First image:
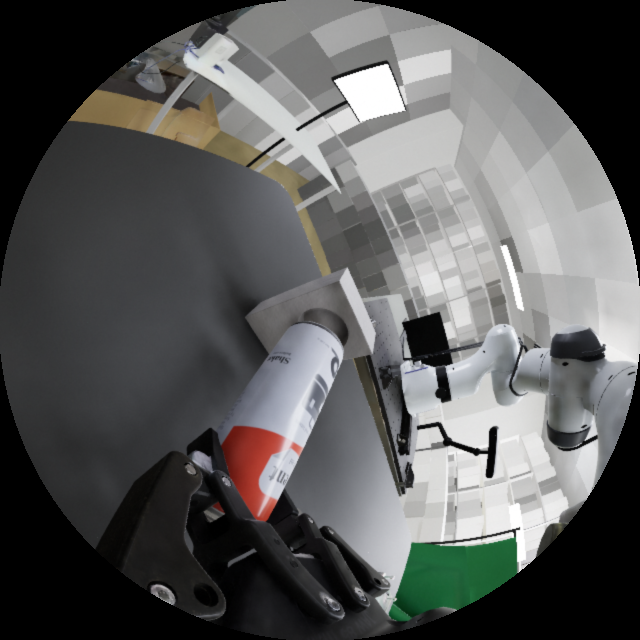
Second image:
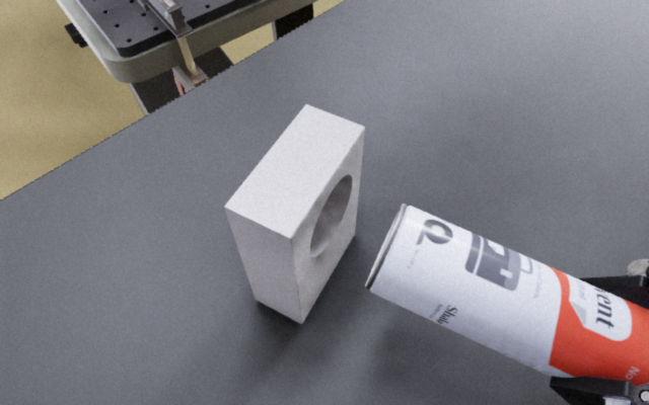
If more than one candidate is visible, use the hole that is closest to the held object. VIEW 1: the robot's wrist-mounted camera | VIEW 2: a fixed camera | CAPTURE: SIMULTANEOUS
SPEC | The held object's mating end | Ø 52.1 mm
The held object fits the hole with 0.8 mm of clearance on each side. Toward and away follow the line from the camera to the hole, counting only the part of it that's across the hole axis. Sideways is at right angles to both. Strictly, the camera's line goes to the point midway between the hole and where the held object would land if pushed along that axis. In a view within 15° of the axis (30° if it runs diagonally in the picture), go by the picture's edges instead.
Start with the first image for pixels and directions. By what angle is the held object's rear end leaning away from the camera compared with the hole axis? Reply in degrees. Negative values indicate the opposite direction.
+8

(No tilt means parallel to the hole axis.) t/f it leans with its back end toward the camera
false

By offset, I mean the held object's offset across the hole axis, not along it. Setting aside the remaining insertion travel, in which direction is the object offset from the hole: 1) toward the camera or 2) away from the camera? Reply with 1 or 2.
1

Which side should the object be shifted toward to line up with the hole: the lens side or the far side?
the far side

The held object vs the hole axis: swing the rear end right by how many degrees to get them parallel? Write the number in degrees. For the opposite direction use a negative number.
+2

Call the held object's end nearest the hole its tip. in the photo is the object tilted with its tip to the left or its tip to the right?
right

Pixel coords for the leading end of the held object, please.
(314, 344)

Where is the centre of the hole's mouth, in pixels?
(322, 331)

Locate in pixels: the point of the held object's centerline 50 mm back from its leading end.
(288, 392)

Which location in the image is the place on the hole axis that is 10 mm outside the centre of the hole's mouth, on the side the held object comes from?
(319, 337)

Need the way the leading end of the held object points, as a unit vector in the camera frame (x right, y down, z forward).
[0.36, -0.59, 0.72]

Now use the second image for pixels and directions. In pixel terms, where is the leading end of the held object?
(383, 245)

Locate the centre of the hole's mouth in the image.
(332, 216)

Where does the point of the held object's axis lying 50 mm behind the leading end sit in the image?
(469, 284)

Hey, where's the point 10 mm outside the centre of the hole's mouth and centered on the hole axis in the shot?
(347, 222)

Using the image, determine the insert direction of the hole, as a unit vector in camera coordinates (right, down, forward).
[-0.88, -0.39, 0.27]

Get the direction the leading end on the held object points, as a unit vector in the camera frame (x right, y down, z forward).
[-0.90, -0.41, 0.13]

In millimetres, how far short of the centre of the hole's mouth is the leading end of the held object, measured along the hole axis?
36 mm

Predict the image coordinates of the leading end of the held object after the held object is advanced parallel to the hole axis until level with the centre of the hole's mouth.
(325, 218)

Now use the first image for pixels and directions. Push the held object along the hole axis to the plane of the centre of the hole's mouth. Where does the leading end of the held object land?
(326, 322)
